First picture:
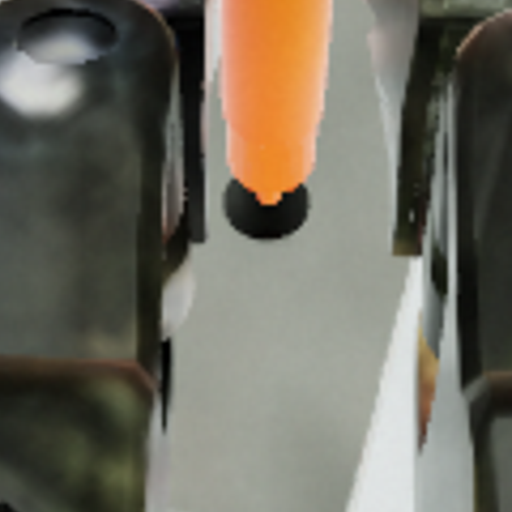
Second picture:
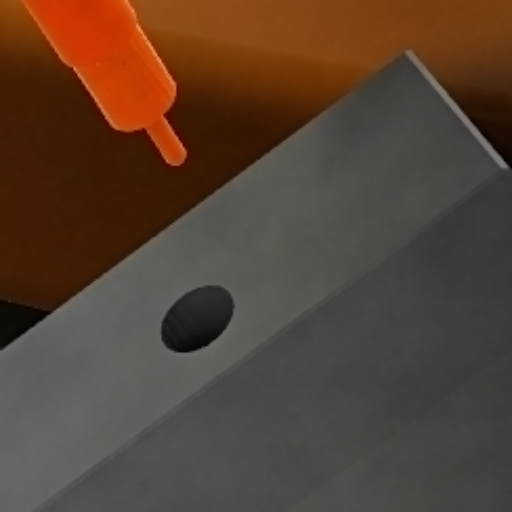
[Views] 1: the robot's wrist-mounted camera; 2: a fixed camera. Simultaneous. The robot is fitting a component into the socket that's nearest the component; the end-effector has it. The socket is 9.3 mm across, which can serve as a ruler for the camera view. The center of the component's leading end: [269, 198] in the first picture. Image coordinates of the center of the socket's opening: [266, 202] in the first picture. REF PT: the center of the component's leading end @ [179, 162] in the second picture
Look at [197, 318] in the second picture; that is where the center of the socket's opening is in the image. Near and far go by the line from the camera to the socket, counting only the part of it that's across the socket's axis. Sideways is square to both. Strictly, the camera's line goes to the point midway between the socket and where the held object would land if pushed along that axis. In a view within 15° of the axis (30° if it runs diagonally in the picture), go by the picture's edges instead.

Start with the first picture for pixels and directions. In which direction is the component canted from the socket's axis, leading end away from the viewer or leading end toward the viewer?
Away

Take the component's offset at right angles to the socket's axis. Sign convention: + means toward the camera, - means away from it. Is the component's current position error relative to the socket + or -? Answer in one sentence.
The error is +.

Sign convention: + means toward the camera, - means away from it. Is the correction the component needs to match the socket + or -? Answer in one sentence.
The correction is -.
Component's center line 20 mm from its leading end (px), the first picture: [272, 103]
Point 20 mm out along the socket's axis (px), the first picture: [270, 104]
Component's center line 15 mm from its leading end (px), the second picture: [119, 68]
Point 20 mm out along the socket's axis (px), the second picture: [109, 210]
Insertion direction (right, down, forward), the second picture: [0.54, 0.56, 0.63]
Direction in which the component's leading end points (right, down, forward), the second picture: [0.48, 0.60, 0.63]
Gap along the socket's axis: 17.8 mm
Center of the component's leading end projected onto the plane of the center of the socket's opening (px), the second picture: [255, 259]
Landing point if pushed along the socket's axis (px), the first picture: [265, 280]
